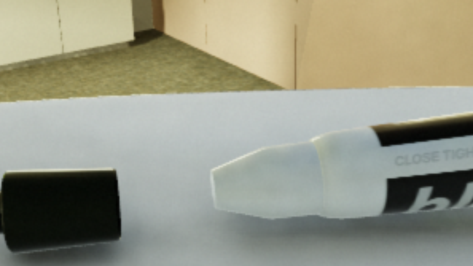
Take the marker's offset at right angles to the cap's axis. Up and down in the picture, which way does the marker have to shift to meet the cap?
Down
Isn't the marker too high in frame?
Yes
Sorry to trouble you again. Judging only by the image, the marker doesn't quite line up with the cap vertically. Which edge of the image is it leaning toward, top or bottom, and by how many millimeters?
Top, 1.7 mm
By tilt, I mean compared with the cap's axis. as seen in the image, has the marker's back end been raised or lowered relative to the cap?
it's been raised.
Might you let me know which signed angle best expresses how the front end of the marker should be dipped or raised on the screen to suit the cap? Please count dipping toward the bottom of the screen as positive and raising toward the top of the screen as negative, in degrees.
-2°
